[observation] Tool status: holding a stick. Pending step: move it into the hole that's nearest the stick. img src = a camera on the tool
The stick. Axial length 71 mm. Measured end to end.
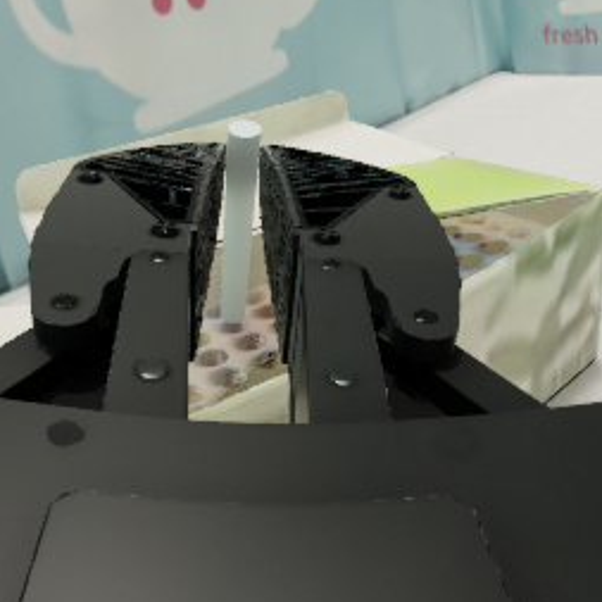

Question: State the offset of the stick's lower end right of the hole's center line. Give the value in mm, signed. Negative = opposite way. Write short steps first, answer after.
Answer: Leading end at [232, 315], hole at [235, 326]
Gap along the axis ≈ 4.5 mm
Pushed straight in, it lands at [234, 326]
Its miss has a component of 0.7 px left
Scale that way ≈ 3.11 px/mm
Offset = 0.7 / 3.11 = 0.2 mm
Answer: -0.2

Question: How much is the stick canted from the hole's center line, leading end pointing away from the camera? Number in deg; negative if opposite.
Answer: 19
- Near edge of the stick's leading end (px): [233, 324]
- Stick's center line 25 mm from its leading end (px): [236, 259]
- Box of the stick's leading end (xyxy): [220, 306, 244, 324]
